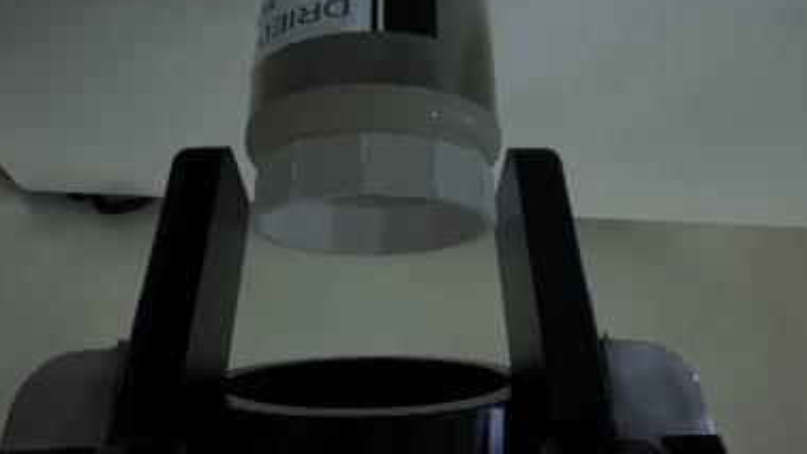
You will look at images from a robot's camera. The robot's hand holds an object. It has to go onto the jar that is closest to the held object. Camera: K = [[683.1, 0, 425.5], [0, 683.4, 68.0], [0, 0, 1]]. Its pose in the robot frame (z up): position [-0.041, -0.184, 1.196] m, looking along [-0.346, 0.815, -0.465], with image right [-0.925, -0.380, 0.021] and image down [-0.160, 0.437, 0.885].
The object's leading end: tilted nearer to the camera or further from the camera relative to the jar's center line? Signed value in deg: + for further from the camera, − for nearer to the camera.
-12

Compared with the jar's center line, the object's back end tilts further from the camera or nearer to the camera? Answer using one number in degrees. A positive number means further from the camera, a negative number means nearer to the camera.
12

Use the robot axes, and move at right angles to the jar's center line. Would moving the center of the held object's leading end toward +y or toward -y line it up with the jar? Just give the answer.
+y

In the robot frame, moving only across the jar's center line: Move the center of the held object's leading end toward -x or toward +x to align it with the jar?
-x

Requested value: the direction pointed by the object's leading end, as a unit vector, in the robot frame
[0.07, -0.20, -0.98]

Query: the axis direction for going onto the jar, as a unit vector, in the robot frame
[0.00, 0.00, -1.00]

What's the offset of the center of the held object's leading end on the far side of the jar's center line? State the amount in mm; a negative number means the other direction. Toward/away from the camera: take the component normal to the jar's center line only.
-8.6
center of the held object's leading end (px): (368, 378)
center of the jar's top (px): (373, 229)
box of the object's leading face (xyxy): [190, 355, 539, 417]
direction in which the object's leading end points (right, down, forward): [0.00, -0.96, 0.26]
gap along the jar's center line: 22.0 mm
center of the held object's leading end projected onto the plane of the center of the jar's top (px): (371, 214)
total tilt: 12 deg
